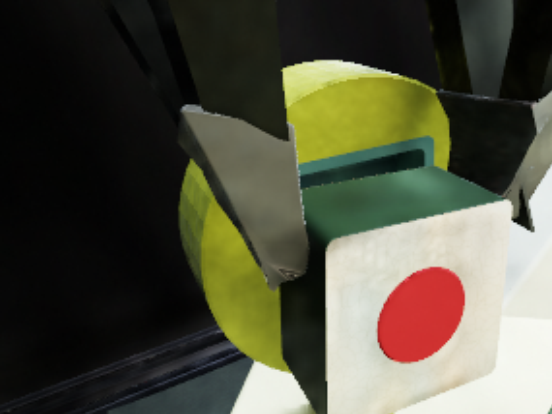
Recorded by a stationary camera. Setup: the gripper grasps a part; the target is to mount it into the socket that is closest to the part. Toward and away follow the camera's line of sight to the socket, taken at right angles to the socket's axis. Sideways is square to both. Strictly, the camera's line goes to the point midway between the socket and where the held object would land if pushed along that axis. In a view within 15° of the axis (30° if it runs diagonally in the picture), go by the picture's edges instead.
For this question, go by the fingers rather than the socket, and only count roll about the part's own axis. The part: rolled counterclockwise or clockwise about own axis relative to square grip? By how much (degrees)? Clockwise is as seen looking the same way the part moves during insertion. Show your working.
Across its leading end, its midline runs from (278, 281) to (434, 242)
Square in the fingers, that would run from (278, 284) to (434, 239)
So it's rolled about 2° clockwise
So: Clockwise, 2 degrees
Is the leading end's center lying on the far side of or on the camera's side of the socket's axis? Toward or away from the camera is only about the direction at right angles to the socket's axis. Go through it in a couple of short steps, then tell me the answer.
Leading end at (361, 260), socket at (361, 234)
Gap along the axis ≈ 21.6 mm
Pushed straight in, it lands at (316, 220)
Its miss has a component of 43.4 px towards the camera
Scale that way ≈ 3.22 px/mm
Offset = 43.4 / 3.22 = 13.5 mm
So: Camera's side
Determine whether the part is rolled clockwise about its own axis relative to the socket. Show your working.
Across its leading end, its midline runs from (278, 281) to (434, 242)
Matched to the socket, that would run from (278, 286) to (434, 238)
So it's rolled about 3° clockwise
So: Yes
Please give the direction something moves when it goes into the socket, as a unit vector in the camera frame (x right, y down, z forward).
[-0.43, -0.26, 0.86]
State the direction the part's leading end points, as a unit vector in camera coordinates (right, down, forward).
[-0.43, -0.25, 0.87]
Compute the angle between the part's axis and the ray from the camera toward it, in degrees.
41 degrees
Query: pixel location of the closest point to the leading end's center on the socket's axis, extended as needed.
(410, 273)
